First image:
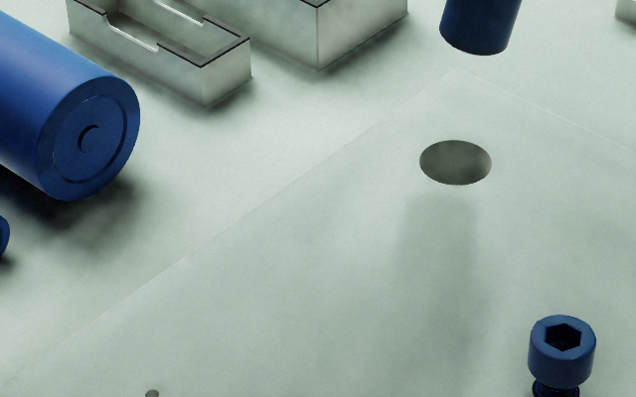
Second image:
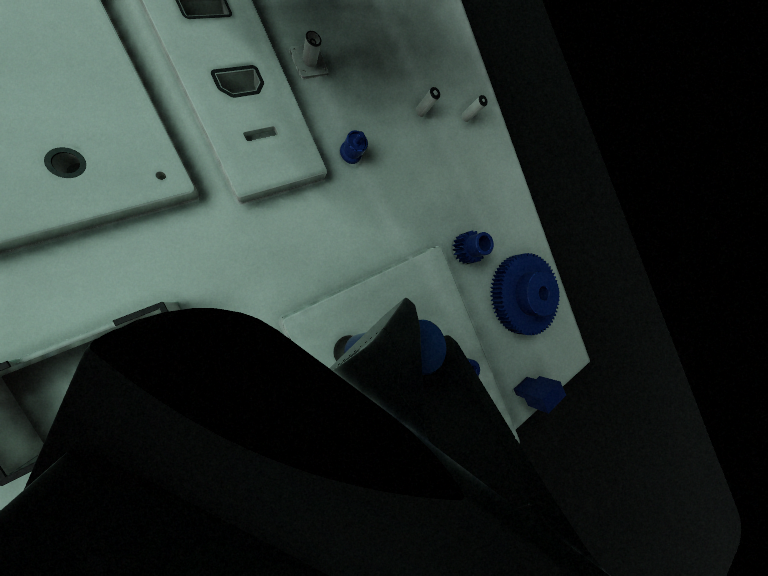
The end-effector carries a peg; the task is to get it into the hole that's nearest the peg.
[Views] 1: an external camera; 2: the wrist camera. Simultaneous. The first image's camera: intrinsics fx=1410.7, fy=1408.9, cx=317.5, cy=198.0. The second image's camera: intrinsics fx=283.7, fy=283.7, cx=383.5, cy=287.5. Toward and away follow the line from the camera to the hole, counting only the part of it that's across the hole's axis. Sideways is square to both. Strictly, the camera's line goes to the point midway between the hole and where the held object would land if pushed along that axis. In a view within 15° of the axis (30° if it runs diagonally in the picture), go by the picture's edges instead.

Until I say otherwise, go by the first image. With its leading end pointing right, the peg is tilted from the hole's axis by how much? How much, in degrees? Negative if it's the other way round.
-11

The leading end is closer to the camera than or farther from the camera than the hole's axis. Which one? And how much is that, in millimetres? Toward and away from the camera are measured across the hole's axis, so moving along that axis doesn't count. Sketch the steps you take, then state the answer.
The first image: leading end at [473, 36], hole at [455, 162]
The second image: leading end at [360, 352], hole at [349, 351]
Let g be the gap along the axis, d the offset away from the first image's camera, and s the offset to the right in the first image
s ≈ 2.1 mm
In the first image it looks 28.0 mm out along the axis: 0.78 g + 0.62 d = 28.0
In the second image it looks 4.7 mm out along the axis: 0.32 g - 0.95 d - 0.02 s = 4.7
Solving: g = 31.4 mm, d = 5.6 mm
Final answer: 5.6 mm farther
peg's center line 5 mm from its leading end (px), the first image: [478, 17]
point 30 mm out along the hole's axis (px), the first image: [462, 55]
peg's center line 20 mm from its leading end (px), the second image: [381, 350]
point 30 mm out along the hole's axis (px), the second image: [367, 361]
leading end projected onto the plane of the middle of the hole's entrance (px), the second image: [342, 343]
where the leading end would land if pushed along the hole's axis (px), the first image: [465, 148]

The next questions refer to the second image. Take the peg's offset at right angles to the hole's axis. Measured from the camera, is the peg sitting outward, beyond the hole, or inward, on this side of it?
Inward

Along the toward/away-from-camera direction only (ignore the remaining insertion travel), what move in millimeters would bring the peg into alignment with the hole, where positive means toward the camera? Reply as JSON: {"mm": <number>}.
{"mm": -5.4}
